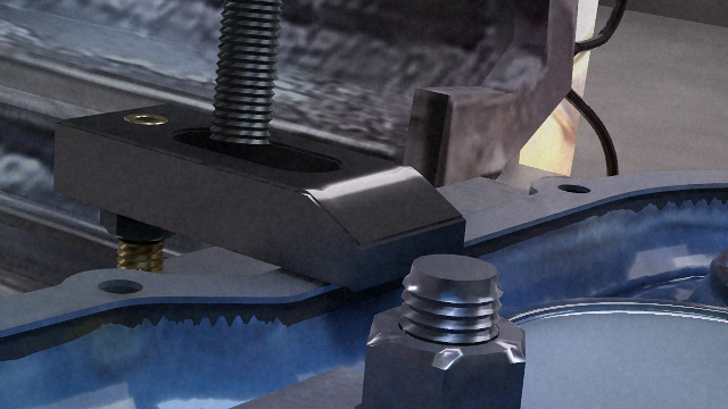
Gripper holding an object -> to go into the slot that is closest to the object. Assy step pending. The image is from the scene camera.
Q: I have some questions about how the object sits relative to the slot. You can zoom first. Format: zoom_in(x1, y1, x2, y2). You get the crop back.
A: zoom_in(30, 0, 410, 380)
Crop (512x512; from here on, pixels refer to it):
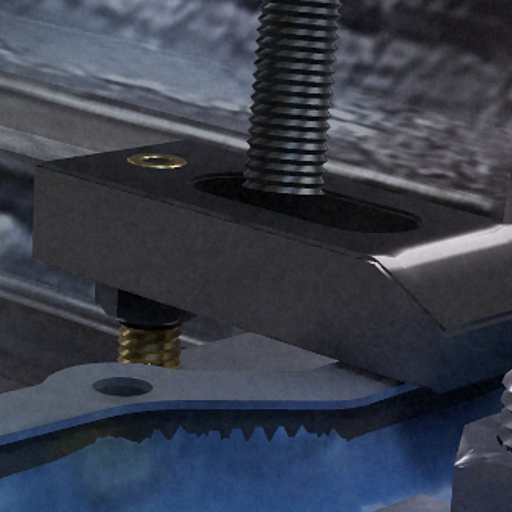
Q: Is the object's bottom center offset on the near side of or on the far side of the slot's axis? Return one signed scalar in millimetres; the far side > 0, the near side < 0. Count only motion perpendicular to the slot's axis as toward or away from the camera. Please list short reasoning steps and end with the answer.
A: Bottom at (283, 189), slot at (302, 201)
Gap along the axis ≈ 2.0 mm
Pushed straight in, it lands at (282, 200)
Its miss has a component of 0.1 px to the near side
Scale that way ≈ 1.31 px/mm
Offset = 0.1 / 1.31 = 0.1 mm
Answer: -0.1
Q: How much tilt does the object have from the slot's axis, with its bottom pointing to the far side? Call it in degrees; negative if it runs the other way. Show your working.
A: Bottom at (283, 189)
30 mm back along its center line: (298, 22)
If it were straight, that would be at (293, 24)
The difference has a component of 4.0 px to the far side
At about 0.89 px/mm, that's 4.0 / 0.89 = 4.5 mm
Its tail end leans asin(4.5 / 30) = 9° that way, so its bottom points to the near side
Answer: -9
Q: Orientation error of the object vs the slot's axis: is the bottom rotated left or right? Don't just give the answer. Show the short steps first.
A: Bottom at (283, 189)
30 mm back along its center line: (298, 22)
If it were straight, that would be at (293, 24)
The difference has a component of 5.1 px right
At about 5.65 px/mm, that's 5.1 / 5.65 = 0.9 mm
Its tail end leans asin(0.9 / 30) = 2° that way, so its bottom points left
Answer: Left
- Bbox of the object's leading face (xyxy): [241, 184, 324, 194]
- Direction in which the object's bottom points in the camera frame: [-0.10, 0.99, 0.12]
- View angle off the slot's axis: 76 degrees
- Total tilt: 9 degrees
